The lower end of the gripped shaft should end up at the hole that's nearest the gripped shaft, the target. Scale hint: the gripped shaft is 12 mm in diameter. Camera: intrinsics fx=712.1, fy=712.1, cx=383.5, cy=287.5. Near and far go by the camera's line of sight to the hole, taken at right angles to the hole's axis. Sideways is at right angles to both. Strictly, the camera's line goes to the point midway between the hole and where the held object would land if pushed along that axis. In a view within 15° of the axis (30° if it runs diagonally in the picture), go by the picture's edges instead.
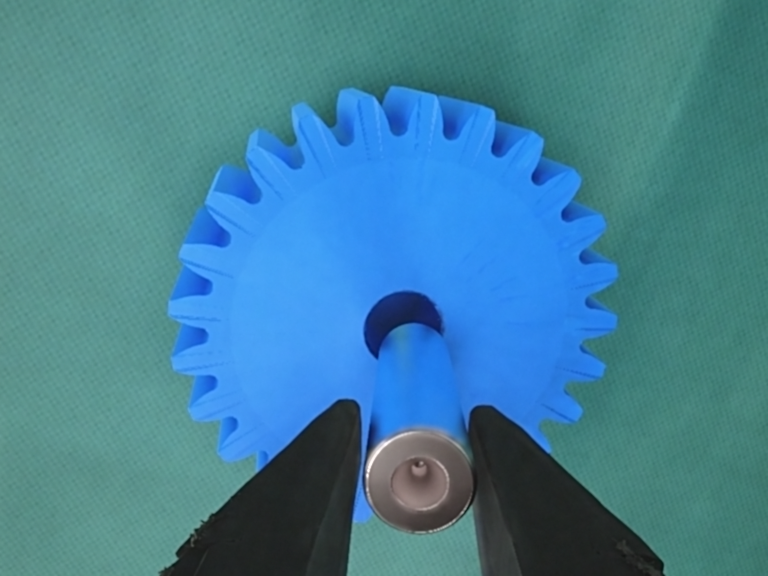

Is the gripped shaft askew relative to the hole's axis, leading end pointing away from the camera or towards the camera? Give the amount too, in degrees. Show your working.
Leading end at (413, 356)
50 mm back along its center line: (419, 483)
If it were straight, that would be at (505, 543)
The difference has a component of 82.8 px towards the camera
At about 7.85 px/mm, that's 82.8 / 7.85 = 10.5 mm
Its rear end leans asin(10.5 / 50) = 12° that way, so its leading end points away from the camera
Final answer: 12° away
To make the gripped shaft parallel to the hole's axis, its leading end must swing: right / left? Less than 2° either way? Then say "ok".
Left
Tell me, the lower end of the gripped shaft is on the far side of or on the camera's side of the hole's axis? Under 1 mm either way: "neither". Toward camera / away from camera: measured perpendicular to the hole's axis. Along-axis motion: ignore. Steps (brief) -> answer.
Leading end at (413, 356), hole at (404, 329)
Gap along the axis ≈ 4.9 mm
Pushed straight in, it lands at (408, 345)
Its miss has a component of 16.3 px away from the camera
Scale that way ≈ 5.12 px/mm
Offset = 16.3 / 5.12 = 3.2 mm
Final answer: Far side
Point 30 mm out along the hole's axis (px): (444, 408)
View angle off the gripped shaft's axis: 15°
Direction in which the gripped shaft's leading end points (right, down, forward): [0.03, -0.17, 0.99]
